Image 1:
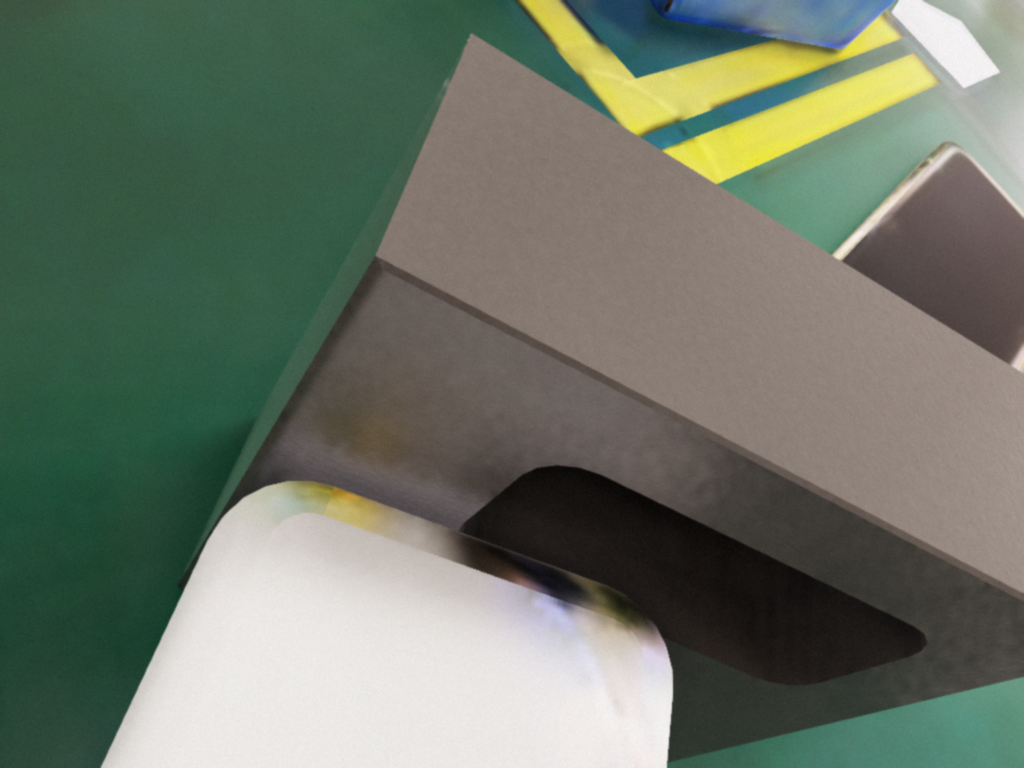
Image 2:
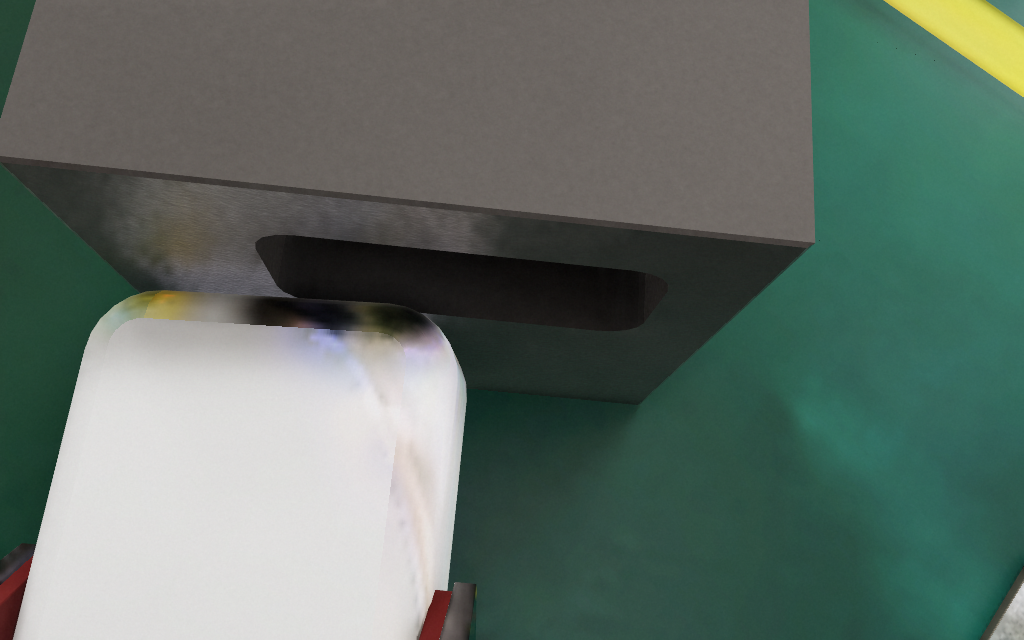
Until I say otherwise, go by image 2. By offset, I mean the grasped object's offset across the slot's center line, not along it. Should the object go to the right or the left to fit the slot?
It should go to the right.
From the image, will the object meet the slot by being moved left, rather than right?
No
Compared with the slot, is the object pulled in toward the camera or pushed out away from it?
Pushed out
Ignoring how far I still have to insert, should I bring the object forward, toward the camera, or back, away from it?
I should bring it forward.
